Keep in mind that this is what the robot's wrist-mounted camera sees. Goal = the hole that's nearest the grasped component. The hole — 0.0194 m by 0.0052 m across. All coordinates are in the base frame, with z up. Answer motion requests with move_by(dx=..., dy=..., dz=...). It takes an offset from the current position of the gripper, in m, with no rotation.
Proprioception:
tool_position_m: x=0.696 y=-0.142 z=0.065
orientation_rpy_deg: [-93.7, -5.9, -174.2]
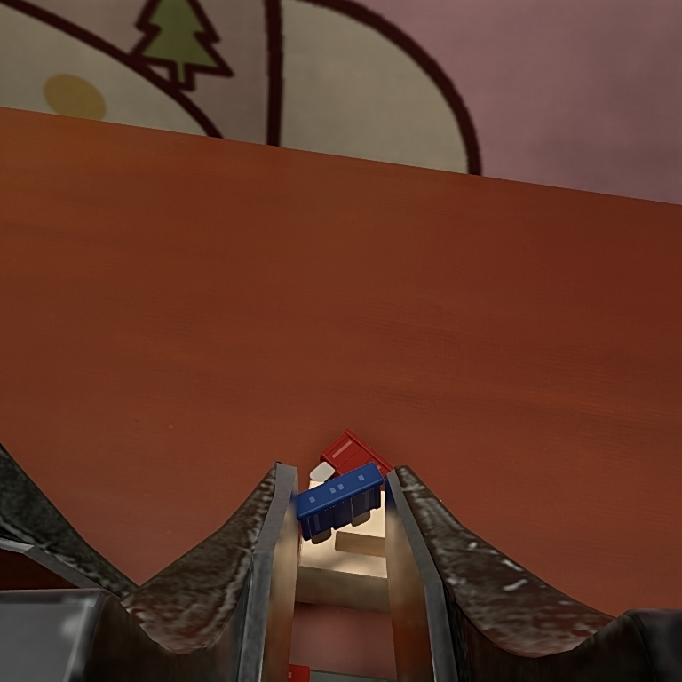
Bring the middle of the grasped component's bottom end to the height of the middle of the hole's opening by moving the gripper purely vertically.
move_by(dx=0.000, dy=0.000, dz=-0.016)
